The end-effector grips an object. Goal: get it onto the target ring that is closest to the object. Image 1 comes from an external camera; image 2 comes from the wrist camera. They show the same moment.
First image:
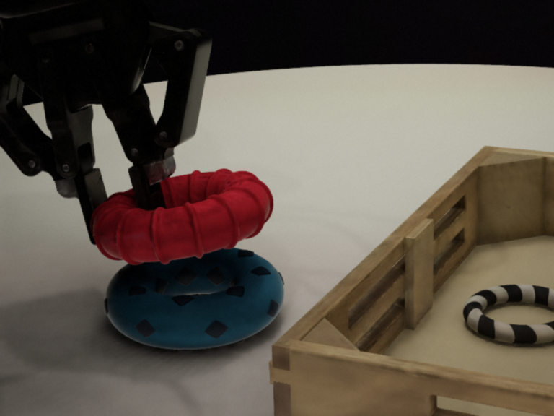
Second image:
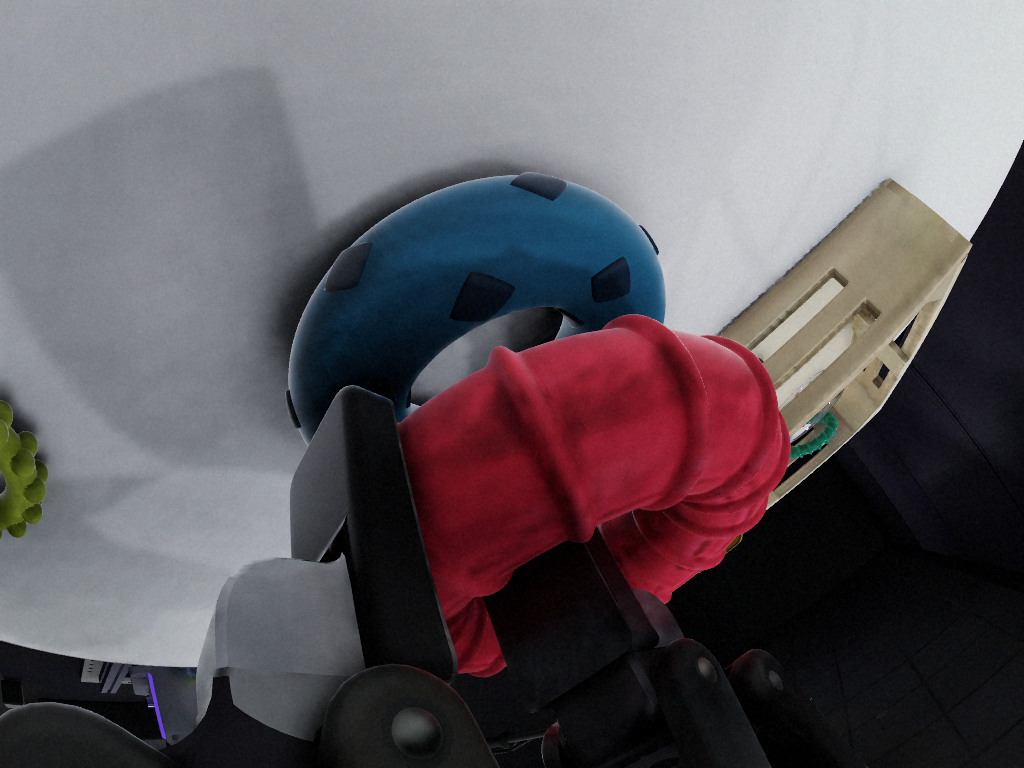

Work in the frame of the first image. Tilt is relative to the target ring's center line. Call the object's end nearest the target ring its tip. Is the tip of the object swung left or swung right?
It's swung right.

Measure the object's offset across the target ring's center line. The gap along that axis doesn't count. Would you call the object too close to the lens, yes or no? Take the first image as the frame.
Yes

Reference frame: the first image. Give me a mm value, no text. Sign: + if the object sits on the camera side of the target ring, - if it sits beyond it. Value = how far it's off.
2.6

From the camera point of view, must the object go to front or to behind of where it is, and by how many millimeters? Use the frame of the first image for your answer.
To behind, 2.6 mm

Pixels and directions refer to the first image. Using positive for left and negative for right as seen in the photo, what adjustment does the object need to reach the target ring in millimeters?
-2.3 mm

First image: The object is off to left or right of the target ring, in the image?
Left

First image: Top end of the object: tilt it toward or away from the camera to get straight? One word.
toward

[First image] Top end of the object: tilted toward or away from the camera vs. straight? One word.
away
